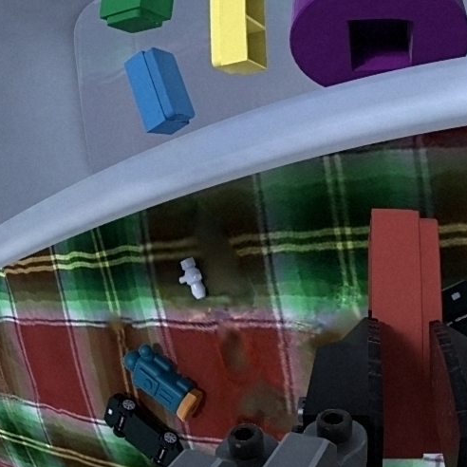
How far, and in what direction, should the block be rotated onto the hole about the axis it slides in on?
4 degrees counterclockwise

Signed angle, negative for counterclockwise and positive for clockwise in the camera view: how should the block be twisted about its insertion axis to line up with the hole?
-4°

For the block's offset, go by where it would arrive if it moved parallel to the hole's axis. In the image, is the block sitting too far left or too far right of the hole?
Right

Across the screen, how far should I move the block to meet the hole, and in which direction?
2 mm to the left

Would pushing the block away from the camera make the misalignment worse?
Yes

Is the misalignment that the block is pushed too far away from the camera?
Yes

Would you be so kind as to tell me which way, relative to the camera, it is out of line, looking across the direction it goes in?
Away from the camera

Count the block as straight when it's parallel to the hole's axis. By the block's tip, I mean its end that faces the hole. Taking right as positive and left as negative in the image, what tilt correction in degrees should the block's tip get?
-2°

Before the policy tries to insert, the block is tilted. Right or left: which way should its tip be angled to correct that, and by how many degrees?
Left, 2 degrees

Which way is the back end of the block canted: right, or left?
It's canted left.
